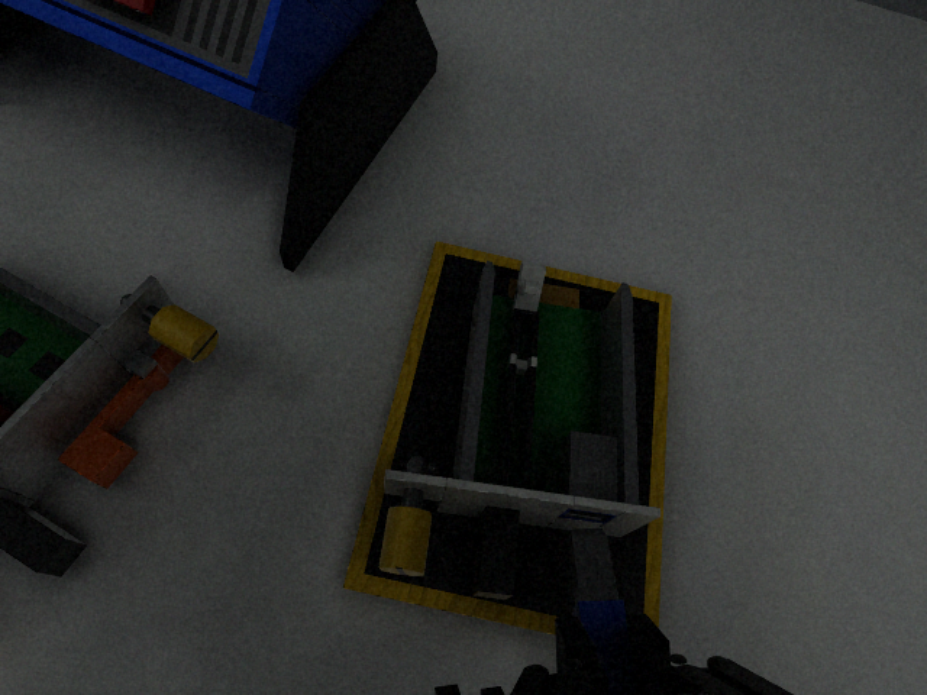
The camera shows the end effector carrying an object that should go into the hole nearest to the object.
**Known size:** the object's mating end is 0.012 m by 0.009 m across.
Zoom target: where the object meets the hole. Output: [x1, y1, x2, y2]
[430, 450, 660, 680]
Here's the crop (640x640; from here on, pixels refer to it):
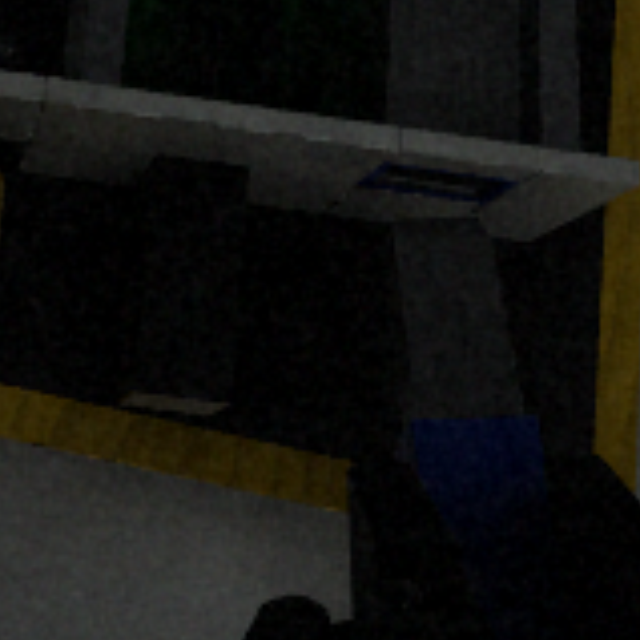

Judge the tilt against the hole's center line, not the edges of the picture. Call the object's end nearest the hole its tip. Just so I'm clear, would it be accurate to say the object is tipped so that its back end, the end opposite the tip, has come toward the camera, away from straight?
Yes

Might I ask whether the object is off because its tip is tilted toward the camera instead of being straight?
No

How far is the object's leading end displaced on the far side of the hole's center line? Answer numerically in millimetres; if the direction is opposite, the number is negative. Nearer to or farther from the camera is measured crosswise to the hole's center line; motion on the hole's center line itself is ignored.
-3.3

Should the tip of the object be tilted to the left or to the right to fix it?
The tip should be tilted to the right.
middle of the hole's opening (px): (437,184)
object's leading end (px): (431,227)
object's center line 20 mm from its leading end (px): (458,401)
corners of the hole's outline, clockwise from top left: (372,185), (395,167), (504,182), (476,200)
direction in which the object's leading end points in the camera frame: [-0.03, -0.80, 0.59]
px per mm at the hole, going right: 8.2
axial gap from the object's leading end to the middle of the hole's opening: 6.0 mm
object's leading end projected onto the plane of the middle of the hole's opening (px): (432,177)
